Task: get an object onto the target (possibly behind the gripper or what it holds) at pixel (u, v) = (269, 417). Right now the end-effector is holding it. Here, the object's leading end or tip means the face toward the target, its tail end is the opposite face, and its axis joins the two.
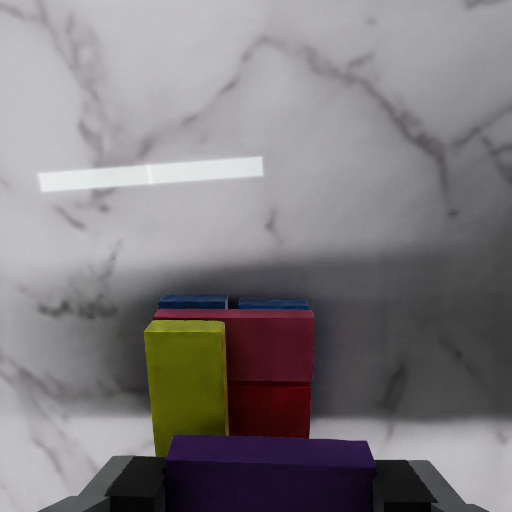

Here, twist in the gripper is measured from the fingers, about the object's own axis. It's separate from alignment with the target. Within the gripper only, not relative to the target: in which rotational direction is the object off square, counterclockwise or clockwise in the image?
Clockwise
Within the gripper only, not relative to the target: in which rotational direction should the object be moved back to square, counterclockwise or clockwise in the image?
Counterclockwise
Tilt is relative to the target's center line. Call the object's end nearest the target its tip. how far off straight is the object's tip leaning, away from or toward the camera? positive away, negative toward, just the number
-4°
